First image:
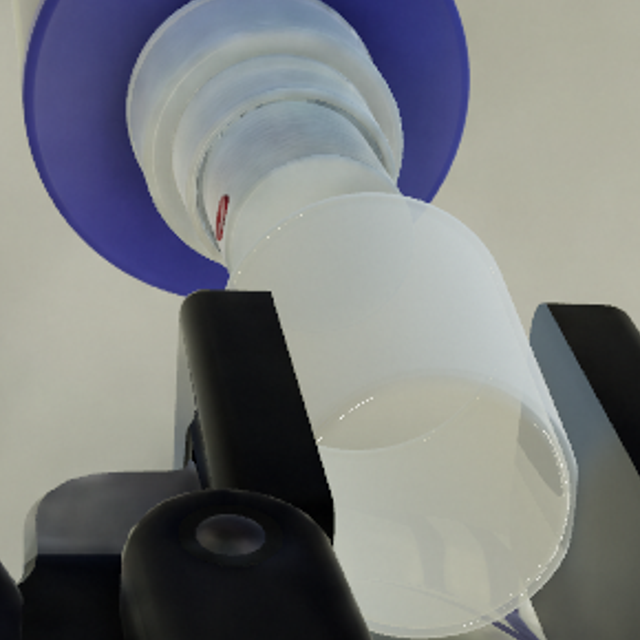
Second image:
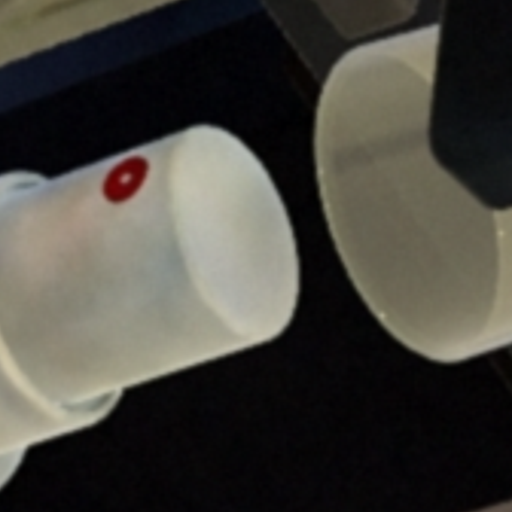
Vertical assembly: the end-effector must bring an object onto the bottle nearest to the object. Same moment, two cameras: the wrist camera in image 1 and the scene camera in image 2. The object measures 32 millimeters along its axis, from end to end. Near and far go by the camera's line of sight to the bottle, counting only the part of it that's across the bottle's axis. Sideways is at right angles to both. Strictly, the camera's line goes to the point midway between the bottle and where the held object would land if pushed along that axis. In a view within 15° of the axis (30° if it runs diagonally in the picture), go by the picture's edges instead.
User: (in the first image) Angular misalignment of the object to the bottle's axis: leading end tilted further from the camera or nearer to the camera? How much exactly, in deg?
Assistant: nearer, 2°
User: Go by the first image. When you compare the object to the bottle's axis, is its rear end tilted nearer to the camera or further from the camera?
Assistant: further
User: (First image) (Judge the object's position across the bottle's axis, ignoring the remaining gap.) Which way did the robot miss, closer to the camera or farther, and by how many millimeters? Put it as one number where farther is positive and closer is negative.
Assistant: +2.2 mm
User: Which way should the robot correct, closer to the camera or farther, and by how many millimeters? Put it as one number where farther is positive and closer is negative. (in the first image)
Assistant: -2.2 mm
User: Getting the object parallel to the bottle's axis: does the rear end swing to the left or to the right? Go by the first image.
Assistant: right
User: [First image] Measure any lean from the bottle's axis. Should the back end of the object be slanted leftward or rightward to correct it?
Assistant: It should be slanted rightward.
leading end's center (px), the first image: (362, 327)
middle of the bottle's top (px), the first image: (321, 247)
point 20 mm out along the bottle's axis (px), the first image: (359, 329)
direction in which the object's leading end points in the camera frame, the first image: [0.02, -0.33, 0.94]
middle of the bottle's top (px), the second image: (239, 230)
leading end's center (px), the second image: (411, 202)
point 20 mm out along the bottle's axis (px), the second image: (459, 153)
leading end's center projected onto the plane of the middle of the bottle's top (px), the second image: (247, 258)
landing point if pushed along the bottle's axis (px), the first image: (334, 266)
